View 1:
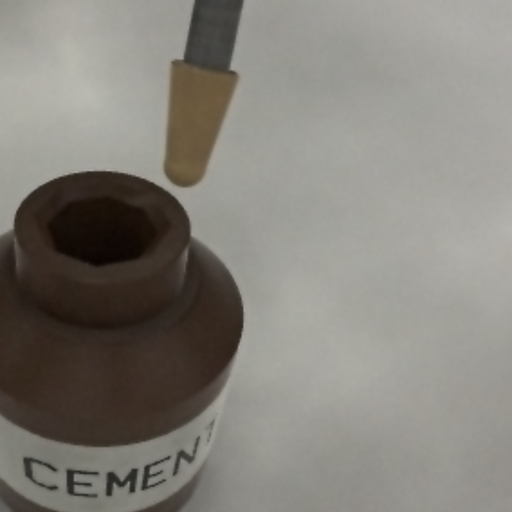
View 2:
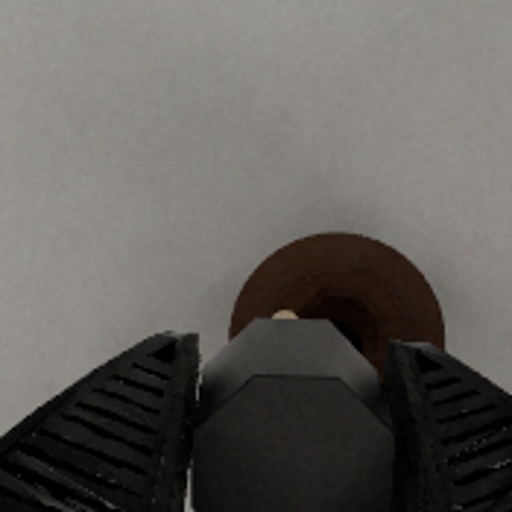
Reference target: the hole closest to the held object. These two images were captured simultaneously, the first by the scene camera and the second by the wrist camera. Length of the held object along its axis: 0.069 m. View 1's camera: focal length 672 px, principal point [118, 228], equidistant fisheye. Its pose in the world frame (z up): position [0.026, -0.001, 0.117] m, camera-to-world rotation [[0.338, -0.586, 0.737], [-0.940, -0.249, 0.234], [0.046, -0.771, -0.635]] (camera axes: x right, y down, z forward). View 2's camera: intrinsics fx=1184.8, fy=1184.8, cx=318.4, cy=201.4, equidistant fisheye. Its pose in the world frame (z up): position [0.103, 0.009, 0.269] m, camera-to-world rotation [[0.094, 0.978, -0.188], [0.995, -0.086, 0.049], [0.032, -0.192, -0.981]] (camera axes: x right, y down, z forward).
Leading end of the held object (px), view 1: [180, 186]
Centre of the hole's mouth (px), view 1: [102, 220]
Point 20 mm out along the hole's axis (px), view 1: [108, 73]
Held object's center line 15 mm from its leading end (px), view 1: [208, 52]
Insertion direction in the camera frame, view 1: [-0.05, 0.77, 0.63]
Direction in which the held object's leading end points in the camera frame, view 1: [-0.17, 0.91, 0.37]
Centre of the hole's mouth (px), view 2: [341, 332]
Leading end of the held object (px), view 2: [284, 321]
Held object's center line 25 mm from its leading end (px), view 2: [287, 362]
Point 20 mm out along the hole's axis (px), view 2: [348, 322]
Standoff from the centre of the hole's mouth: 9.3 mm
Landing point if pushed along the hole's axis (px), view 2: [284, 326]
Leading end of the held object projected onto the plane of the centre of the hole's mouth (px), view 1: [172, 249]
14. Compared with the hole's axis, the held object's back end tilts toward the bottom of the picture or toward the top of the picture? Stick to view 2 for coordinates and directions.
Down
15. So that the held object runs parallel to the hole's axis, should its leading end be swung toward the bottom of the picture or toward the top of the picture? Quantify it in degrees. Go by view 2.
19.0 deg down
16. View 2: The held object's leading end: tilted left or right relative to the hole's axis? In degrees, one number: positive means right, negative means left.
-0.6
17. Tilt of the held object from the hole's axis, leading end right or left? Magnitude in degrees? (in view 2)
0.6 deg left
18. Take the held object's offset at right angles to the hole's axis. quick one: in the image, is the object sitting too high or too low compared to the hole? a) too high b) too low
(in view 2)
a
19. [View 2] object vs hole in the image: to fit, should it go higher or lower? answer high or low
low
